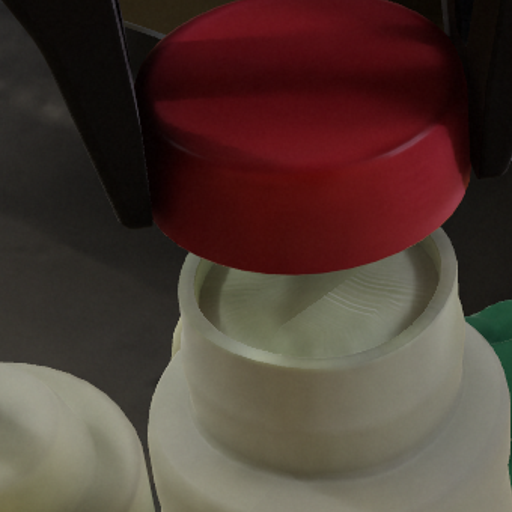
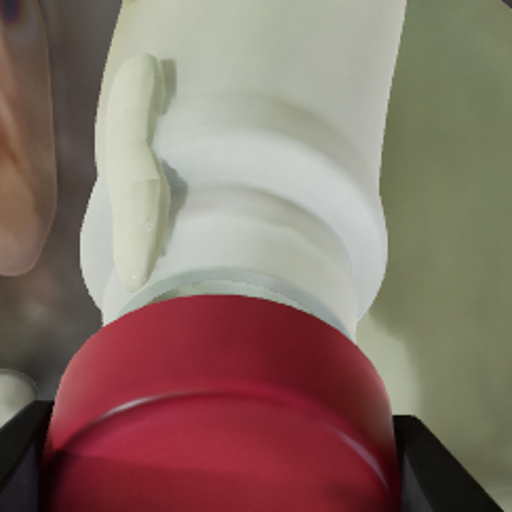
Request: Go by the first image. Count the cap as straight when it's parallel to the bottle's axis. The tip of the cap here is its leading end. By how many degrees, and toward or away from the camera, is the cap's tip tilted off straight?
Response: 2 degrees, toward the camera.
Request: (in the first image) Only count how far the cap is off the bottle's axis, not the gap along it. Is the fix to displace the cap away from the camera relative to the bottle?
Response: No
